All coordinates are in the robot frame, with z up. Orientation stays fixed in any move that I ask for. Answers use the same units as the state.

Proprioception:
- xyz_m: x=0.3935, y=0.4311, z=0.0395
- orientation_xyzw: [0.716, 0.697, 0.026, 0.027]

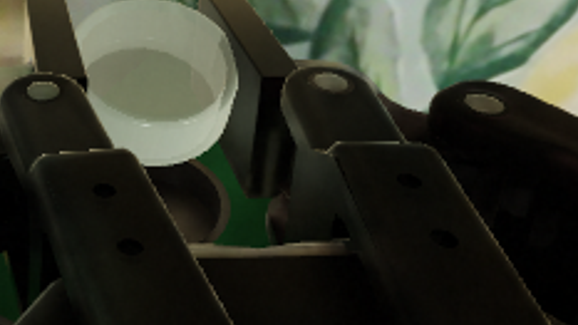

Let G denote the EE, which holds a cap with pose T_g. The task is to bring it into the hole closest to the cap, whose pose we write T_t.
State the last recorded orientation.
[0.716, 0.697, 0.026, 0.027]

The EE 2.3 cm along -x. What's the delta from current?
x=-0.0230, y=0.0000, z=0.0000
